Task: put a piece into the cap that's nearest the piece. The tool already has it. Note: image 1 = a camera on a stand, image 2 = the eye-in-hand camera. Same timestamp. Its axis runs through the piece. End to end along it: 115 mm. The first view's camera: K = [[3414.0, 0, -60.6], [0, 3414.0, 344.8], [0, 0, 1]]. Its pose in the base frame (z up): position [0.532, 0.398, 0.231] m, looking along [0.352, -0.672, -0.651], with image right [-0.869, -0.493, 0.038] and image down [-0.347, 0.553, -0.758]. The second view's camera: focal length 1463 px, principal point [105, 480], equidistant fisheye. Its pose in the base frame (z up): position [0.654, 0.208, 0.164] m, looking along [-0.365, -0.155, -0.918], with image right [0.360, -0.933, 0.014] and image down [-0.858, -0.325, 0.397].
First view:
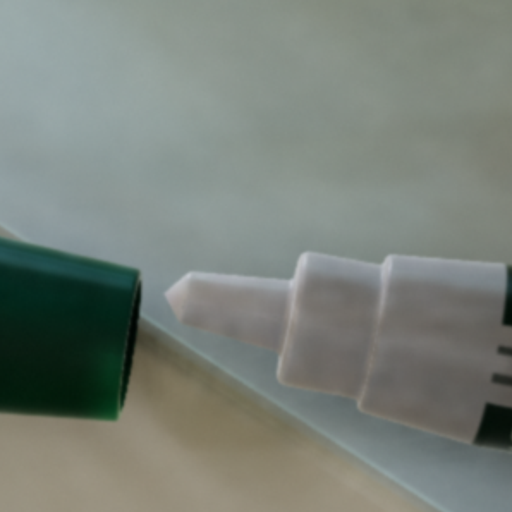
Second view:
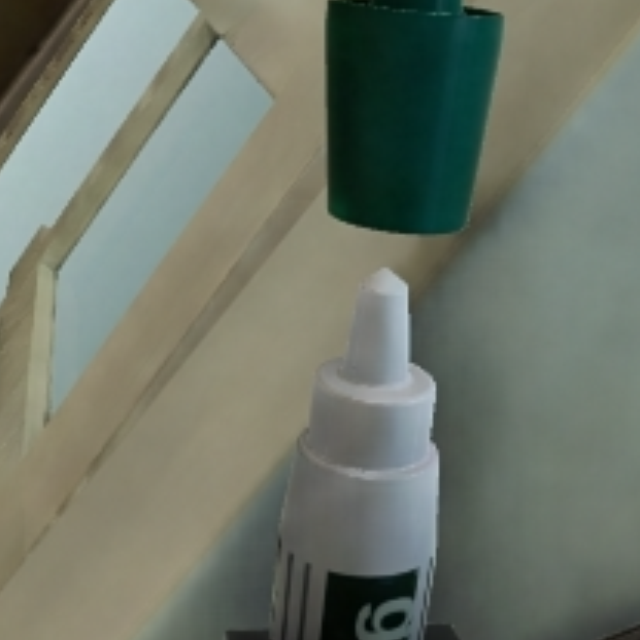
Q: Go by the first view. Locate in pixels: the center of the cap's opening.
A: [130, 345]
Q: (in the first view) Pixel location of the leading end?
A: [164, 293]
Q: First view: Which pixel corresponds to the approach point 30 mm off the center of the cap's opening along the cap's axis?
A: [437, 392]
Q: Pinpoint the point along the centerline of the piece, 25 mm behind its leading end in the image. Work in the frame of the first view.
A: [423, 342]
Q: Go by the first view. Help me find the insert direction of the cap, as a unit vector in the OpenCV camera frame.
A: [-0.98, -0.15, 0.12]
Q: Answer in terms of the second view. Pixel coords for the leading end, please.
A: [385, 266]
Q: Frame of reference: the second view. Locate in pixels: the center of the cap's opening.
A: [397, 218]
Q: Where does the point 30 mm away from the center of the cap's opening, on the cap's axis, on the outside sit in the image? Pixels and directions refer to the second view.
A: [368, 476]
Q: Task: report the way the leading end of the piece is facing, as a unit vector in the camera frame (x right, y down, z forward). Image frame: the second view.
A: [0.02, -0.89, -0.46]
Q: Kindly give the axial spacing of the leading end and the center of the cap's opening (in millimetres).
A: 3 mm
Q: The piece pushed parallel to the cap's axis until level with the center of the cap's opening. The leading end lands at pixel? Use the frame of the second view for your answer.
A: [388, 238]
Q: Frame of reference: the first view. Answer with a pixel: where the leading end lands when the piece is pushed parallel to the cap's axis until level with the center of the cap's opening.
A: [133, 288]
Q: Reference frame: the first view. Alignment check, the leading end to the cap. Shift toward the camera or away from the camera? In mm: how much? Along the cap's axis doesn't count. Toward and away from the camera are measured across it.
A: Away, 8 mm
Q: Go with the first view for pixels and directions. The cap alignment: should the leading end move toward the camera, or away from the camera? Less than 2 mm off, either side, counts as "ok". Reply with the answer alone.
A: Away
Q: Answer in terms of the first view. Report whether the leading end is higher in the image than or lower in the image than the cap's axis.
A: Higher
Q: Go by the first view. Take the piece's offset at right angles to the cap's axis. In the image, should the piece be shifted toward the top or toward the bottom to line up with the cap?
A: Toward the bottom
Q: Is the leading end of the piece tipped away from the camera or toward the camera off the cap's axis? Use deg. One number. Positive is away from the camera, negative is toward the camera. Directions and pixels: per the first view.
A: -4
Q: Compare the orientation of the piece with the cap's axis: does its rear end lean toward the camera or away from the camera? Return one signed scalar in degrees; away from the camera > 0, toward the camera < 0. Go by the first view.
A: 4
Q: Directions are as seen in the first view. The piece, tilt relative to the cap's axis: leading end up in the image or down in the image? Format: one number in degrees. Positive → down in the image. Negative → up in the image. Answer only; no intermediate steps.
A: -2
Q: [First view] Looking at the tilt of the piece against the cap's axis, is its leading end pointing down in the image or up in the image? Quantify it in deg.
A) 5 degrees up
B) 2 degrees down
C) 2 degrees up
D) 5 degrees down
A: C
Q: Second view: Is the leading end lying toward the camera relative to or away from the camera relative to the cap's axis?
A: Toward
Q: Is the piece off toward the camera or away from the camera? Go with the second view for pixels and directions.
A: toward the camera
